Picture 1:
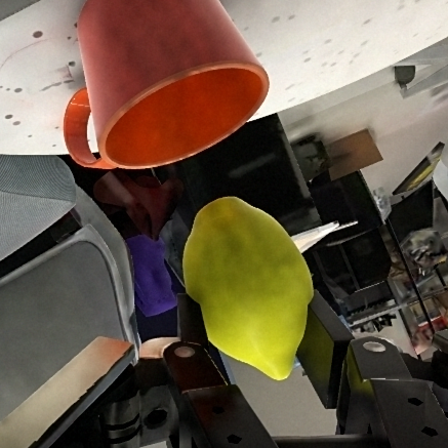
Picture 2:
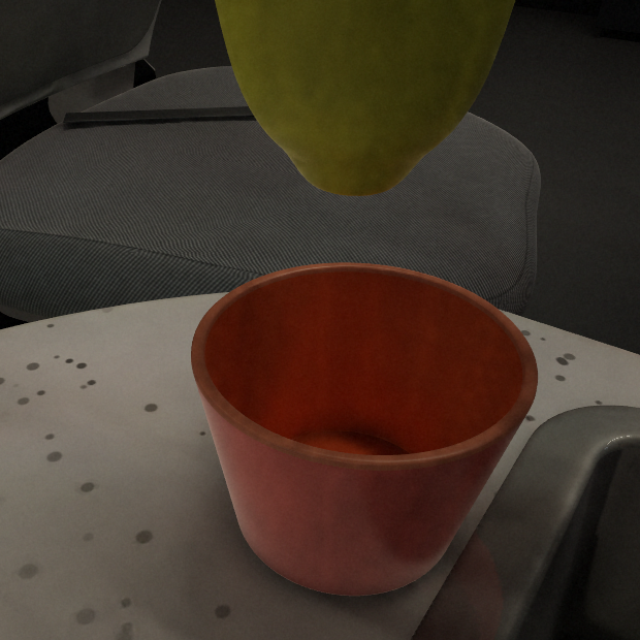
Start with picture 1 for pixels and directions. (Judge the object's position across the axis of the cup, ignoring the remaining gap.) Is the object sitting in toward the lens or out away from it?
out
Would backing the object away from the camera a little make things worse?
Yes
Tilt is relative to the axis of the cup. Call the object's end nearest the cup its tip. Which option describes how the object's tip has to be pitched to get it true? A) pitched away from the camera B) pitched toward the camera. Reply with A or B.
A
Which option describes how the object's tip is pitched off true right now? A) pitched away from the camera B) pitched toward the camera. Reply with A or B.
B
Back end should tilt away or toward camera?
toward
